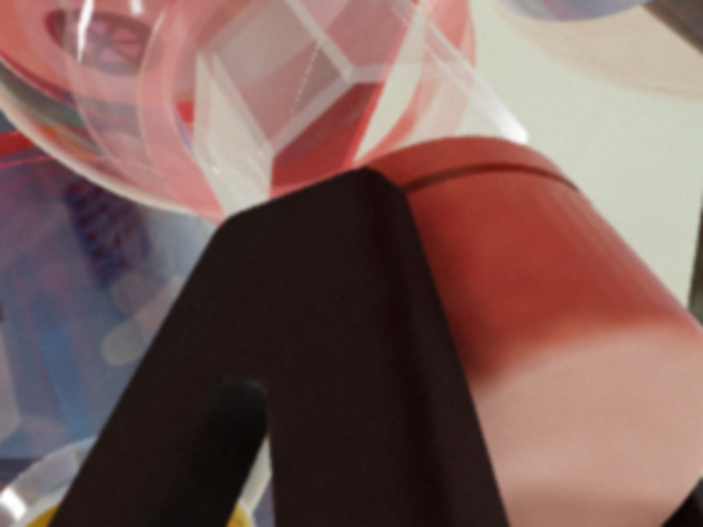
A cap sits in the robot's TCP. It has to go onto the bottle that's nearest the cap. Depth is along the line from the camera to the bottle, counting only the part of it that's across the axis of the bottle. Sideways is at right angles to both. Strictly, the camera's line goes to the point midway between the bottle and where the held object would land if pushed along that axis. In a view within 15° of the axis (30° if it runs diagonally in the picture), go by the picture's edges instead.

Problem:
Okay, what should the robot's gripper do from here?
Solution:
Swing the cap's back end 5° nearer to the camera, pivoting on its leading end. Shift the cap 3 mm to the right and 4 mm nearer to the camera. Then slide it straight on.
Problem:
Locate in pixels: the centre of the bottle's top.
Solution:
[388, 195]
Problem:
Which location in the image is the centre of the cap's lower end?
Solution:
[414, 303]
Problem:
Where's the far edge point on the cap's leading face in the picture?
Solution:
[481, 398]
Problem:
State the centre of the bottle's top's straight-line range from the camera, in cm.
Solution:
10.0 cm
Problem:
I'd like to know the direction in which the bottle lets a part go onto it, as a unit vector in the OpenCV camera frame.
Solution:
[-0.33, -0.58, 0.74]
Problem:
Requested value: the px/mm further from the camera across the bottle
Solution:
9.9
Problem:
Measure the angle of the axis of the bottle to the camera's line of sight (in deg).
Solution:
39°
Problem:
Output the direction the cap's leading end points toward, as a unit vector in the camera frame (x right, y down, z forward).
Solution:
[-0.38, -0.62, 0.68]
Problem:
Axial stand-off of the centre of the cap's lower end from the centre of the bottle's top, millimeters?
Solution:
8 mm
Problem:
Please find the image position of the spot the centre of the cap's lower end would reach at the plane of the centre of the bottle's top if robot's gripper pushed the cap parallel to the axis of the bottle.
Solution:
[377, 246]
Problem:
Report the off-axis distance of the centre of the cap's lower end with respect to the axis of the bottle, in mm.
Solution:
5 mm
